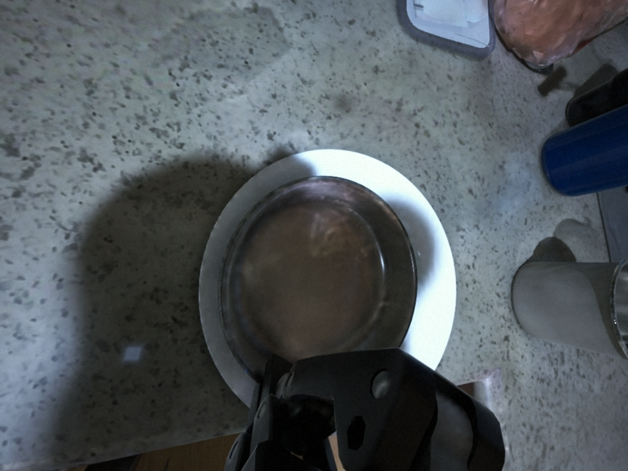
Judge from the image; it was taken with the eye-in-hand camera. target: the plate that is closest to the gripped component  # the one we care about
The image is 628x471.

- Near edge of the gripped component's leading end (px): (237, 265)
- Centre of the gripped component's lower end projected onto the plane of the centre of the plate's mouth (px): (313, 277)
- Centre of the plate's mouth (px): (351, 281)
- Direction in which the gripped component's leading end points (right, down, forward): [-0.40, 0.06, 0.92]
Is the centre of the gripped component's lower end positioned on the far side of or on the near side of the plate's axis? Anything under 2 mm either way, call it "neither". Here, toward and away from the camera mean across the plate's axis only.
Near side
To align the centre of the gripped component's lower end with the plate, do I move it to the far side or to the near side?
Far side
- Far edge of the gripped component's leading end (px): (381, 289)
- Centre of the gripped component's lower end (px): (318, 278)
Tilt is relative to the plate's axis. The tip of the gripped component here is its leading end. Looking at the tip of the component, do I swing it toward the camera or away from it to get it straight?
Away
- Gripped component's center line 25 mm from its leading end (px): (335, 283)
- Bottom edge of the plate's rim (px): (331, 429)
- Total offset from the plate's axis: 32.2 mm
